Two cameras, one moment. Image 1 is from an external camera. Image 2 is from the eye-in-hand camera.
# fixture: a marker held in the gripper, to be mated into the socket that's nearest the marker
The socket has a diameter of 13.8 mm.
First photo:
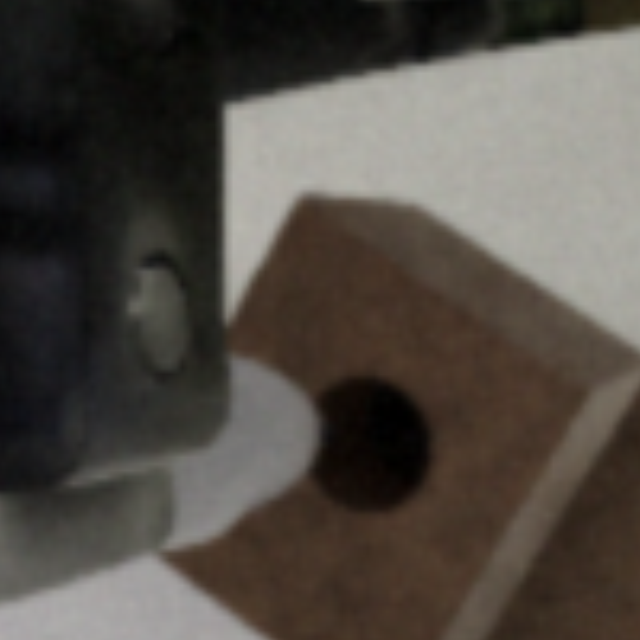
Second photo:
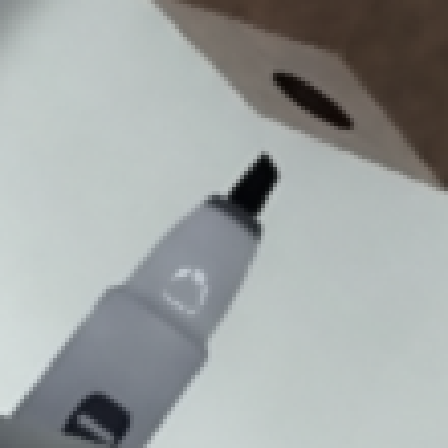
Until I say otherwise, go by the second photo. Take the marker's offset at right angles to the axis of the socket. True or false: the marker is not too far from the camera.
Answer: True
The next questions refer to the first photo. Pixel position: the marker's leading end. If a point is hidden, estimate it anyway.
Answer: (318, 428)
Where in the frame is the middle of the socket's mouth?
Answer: (365, 445)
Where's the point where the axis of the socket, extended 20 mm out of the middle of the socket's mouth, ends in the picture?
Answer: (285, 474)
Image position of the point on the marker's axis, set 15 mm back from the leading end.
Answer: (245, 433)
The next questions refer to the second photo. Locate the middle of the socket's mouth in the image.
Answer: (312, 101)
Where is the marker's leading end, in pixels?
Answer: (272, 162)
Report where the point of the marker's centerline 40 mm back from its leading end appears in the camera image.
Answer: (100, 401)
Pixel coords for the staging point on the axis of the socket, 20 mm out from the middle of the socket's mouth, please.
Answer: (232, 216)
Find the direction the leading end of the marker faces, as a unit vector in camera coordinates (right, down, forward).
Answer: [0.58, -0.74, 0.34]
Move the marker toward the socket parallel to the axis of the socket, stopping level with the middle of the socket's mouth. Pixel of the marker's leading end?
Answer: (317, 98)
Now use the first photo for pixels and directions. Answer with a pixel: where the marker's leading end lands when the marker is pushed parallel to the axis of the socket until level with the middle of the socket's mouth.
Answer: (360, 415)
